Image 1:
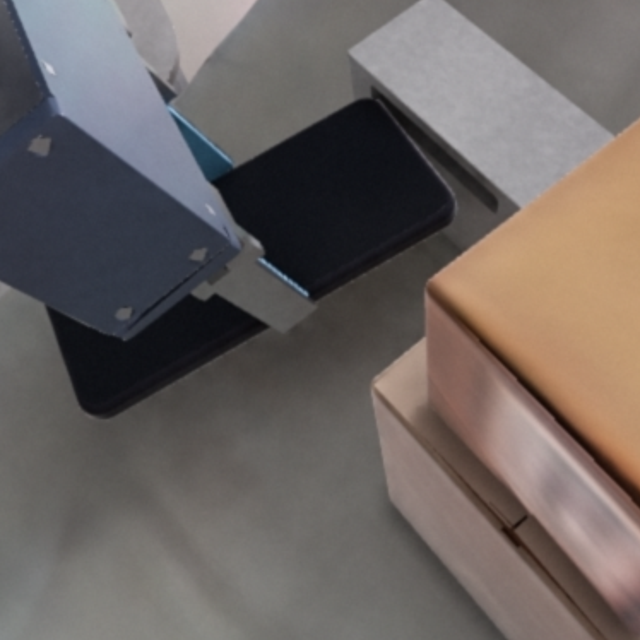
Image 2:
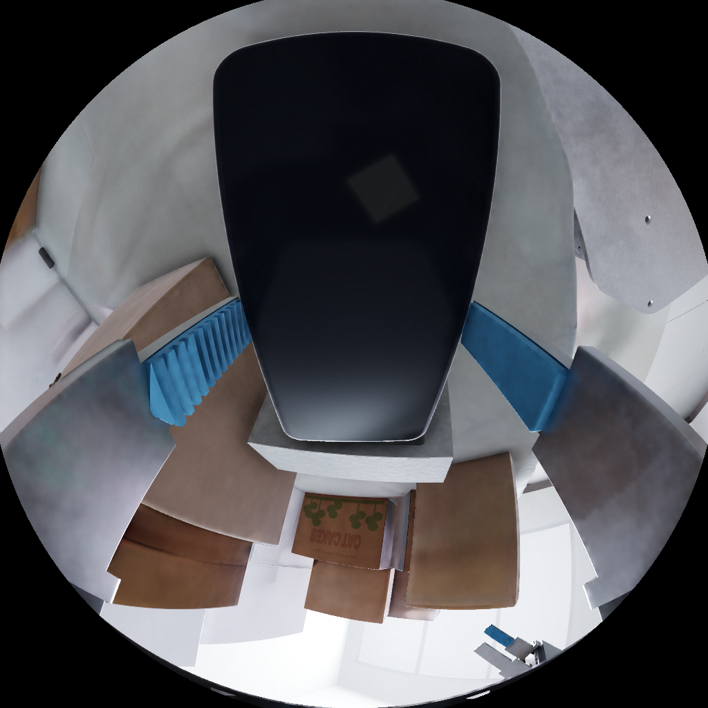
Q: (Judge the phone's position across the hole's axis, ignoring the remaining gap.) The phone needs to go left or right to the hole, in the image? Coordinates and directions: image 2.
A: Right

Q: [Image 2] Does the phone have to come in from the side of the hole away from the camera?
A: No

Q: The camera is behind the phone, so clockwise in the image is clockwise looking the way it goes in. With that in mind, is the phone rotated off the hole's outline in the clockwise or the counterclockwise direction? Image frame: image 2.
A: It's rotated off in the counterclockwise direction.

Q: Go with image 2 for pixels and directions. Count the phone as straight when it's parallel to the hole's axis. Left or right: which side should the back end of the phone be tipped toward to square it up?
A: Left
